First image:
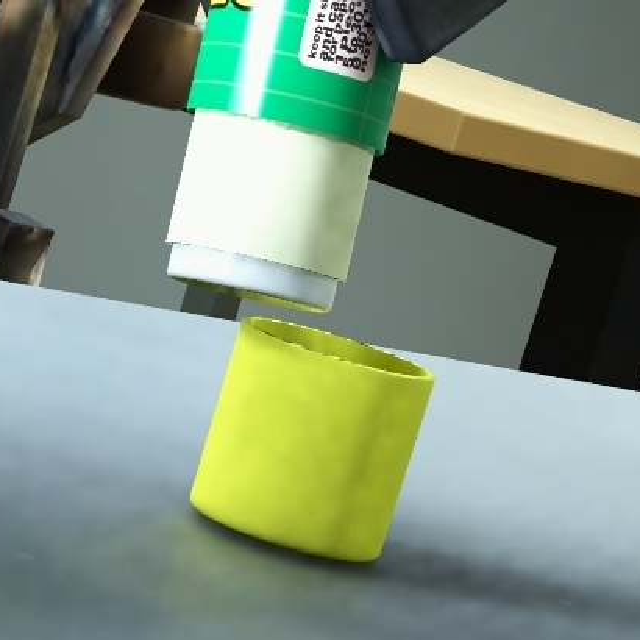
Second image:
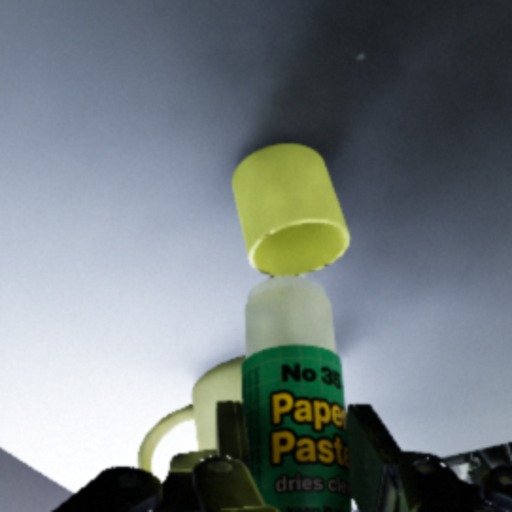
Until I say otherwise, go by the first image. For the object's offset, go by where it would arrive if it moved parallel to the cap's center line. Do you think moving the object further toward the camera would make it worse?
Yes
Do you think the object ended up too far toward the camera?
Yes
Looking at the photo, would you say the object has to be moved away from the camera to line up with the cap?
Yes
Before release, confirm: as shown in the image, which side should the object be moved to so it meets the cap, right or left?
Right
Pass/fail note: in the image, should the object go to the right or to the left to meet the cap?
To the right
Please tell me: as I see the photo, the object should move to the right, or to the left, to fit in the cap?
To the right
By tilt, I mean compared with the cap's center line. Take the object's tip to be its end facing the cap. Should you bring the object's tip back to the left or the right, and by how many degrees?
The left, 4°
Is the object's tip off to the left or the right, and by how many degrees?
The right, 4°
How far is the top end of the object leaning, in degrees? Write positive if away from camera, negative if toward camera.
+9°
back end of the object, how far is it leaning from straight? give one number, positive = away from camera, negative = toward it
+9°
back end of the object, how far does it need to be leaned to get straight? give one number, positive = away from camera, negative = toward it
-9°
